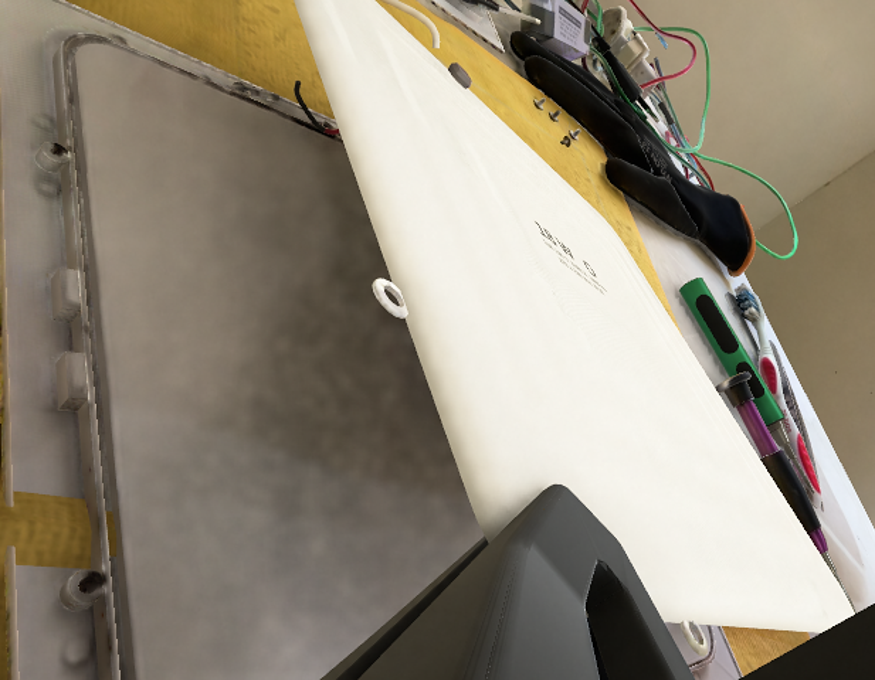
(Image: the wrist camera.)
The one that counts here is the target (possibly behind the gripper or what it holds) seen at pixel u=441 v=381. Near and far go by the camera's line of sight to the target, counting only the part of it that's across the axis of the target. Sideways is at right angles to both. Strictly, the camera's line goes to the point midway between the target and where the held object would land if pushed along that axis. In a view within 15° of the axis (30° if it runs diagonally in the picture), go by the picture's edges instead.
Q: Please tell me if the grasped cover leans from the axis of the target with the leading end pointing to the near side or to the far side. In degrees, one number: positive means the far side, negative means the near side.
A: -12
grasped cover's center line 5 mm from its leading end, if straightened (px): [600, 293]
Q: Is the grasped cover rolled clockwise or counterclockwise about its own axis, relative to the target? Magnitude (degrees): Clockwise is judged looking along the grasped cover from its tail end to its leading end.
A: clockwise, 7°
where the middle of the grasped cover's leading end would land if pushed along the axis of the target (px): [481, 381]
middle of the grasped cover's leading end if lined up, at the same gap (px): [550, 296]
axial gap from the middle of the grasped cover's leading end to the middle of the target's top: 45.8 mm
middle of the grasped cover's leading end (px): [587, 303]
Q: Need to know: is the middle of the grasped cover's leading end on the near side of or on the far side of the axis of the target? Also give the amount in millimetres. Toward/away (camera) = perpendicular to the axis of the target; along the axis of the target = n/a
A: far side, 16.7 mm
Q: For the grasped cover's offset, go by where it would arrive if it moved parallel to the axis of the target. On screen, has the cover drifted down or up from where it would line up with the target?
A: Down
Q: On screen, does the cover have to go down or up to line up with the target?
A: Up
